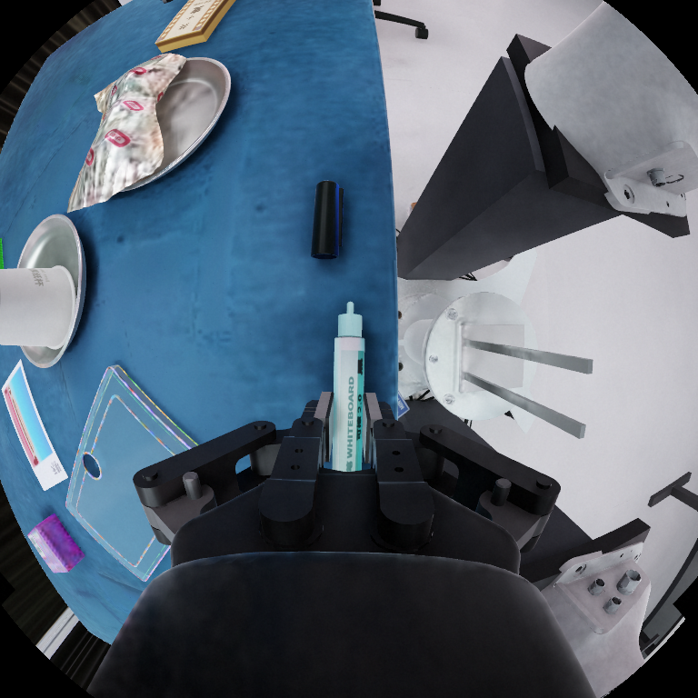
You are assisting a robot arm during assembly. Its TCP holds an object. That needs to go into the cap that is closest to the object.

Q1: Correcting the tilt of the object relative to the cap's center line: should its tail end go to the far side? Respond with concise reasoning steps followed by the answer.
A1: If it were straight, the object would be seen about 86° from end-on
It's seen about 77° from end-on
Its tail end leans 86 - 77 = 9° to the near side, so its leading end points to the far side
So: yes
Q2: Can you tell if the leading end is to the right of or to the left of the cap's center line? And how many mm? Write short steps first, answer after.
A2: Leading end at [350, 301], cap at [324, 256]
Gap along the axis ≈ 26.4 mm
Pushed straight in, it lands at [351, 253]
Its miss has a component of 26.6 px right
Scale that way ≈ 1.79 px/mm
Offset = 26.6 / 1.79 = 14.9 mm
So: right, 14.9 mm
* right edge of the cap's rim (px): [337, 256]
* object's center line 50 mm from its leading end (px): [348, 395]
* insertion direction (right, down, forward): [0.02, -1.00, -0.09]
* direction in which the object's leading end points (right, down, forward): [0.02, -1.00, 0.06]
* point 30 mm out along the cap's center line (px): [323, 308]
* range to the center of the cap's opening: 17.3 cm
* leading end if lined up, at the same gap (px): [323, 302]
